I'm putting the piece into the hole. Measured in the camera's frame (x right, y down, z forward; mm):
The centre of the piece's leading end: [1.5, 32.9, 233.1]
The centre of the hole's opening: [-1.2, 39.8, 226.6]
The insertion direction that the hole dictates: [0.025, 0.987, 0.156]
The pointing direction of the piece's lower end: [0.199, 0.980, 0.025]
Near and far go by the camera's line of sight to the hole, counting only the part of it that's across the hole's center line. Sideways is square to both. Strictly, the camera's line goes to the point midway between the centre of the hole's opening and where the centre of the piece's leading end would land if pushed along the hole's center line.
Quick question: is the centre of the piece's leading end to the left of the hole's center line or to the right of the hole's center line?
Right

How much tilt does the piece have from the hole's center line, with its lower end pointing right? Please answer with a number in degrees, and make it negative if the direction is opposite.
10

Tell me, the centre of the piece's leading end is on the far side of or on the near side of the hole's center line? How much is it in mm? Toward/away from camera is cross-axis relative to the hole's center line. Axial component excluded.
8 mm to the far side

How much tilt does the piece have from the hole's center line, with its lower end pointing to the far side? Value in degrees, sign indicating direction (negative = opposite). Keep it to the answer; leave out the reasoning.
-8
